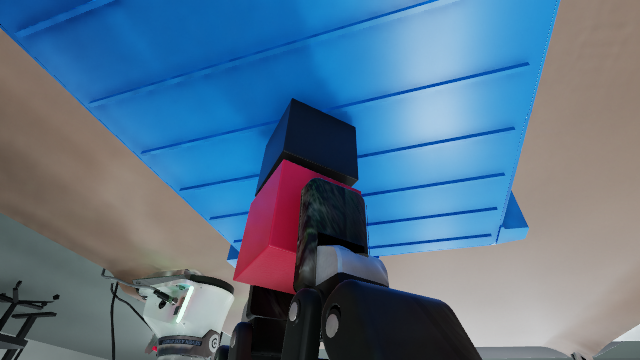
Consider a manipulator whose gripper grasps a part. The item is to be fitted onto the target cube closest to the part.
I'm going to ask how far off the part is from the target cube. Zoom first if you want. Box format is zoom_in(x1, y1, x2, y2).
zoom_in(240, 40, 440, 240)
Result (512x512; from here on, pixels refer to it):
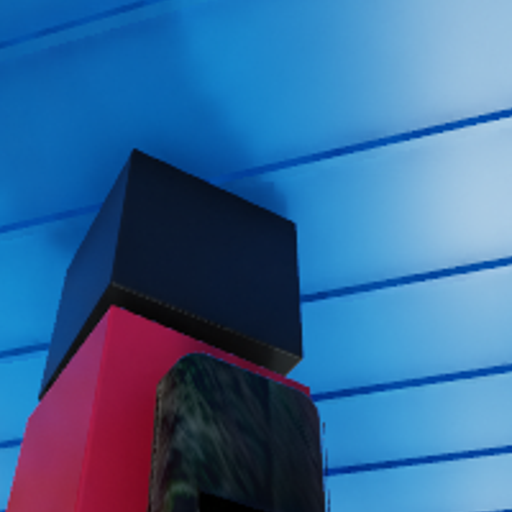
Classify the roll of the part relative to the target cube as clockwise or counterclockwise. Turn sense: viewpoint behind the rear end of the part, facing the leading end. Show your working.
Across its leading end, its midline runs from (65, 365) to (251, 436)
Matched to the target cube, that would run from (63, 368) to (253, 434)
So it's rolled about 2° clockwise
=> clockwise
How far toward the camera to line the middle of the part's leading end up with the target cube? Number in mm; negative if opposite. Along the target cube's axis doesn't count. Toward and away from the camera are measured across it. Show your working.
Leading end at (163, 402), target cube at (164, 381)
Gap along the axis ≈ 6.6 mm
Pushed straight on, it lands at (166, 372)
Its miss has a component of 9.1 px toward the camera
Scale that way ≈ 3.6 px/mm
Offset = 9.1 / 3.6 = 2.5 mm
=> -2.5
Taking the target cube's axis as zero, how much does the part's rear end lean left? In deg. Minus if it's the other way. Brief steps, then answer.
Leading end at (163, 402)
10 mm back along its center line: (157, 453)
If it were straight, that would be at (158, 452)
The difference has a component of 0.7 px left
At about 6.3 px/mm, that's 0.7 / 6.3 = 0.1 mm
Its rear end leans asin(0.1 / 10) = 1° that way, so its leading end points right
=> 1
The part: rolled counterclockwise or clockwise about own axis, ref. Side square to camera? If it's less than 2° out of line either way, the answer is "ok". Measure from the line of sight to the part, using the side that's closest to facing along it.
clockwise
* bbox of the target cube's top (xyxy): [35, 281, 306, 458]
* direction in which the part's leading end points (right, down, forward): [0.05, -0.78, 0.63]
